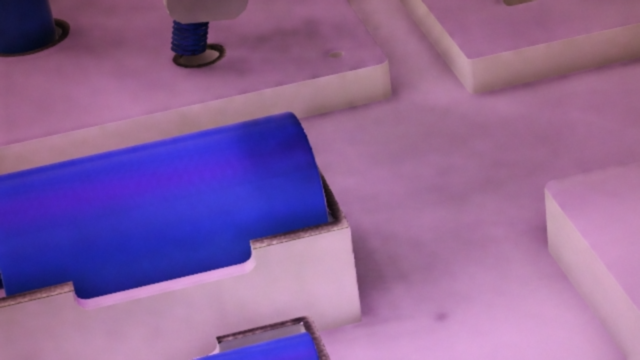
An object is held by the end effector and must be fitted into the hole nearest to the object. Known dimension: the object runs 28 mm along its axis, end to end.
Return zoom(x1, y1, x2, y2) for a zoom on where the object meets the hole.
zoom(140, 0, 240, 100)
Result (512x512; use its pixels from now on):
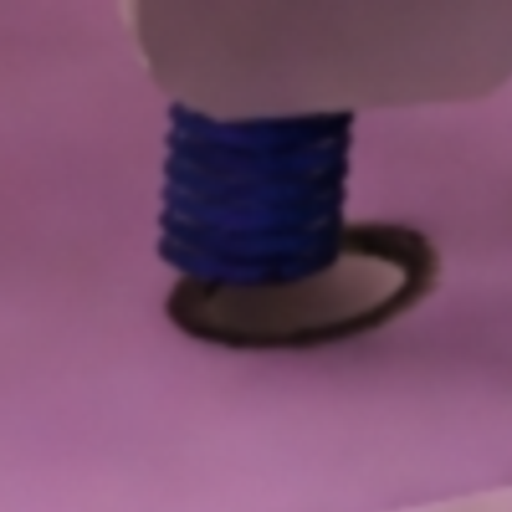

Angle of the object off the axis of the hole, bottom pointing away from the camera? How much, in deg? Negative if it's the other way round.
-1

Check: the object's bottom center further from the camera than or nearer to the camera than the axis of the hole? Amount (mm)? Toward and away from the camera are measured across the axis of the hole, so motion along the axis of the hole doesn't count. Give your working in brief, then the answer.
Bottom at [248, 253], hole at [304, 284]
Gap along the axis ≈ 3.6 mm
Pushed straight in, it lands at [261, 325]
Its miss has a component of 33.4 px nearer to the camera
Scale that way ≈ 9.32 px/mm
Offset = 33.4 / 9.32 = 3.6 mm
Answer: Nearer, 3.6 mm

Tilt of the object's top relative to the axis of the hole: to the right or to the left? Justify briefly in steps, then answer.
Bottom at [248, 253]
10 mm back along its center line: [266, 44]
If it were straight, that would be at [213, 48]
The difference has a component of 53.5 px to the right
At about 22.78 px/mm, that's 53.5 / 22.78 = 2.3 mm
Its top leans asin(2.3 / 10) = 13° that way, so its bottom points to the left
Answer: Right
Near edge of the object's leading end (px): [255, 290]
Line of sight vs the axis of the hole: 65 deg
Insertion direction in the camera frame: [0.12, 0.86, 0.49]
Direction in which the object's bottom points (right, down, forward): [-0.11, 0.89, 0.45]
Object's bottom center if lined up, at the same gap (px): [292, 212]
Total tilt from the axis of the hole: 14 deg
